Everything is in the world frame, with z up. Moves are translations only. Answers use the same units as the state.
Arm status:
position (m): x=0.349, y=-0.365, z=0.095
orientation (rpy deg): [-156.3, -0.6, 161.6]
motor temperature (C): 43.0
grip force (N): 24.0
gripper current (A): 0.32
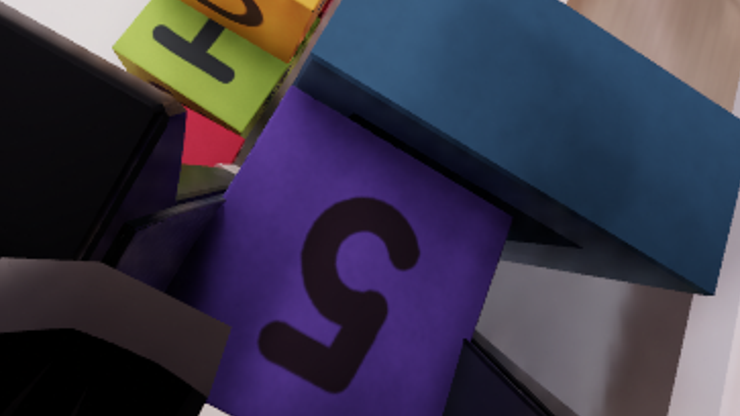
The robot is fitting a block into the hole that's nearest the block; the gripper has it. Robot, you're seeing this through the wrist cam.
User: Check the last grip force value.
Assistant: 24.0 N
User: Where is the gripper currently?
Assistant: x=0.349, y=-0.365, z=0.095
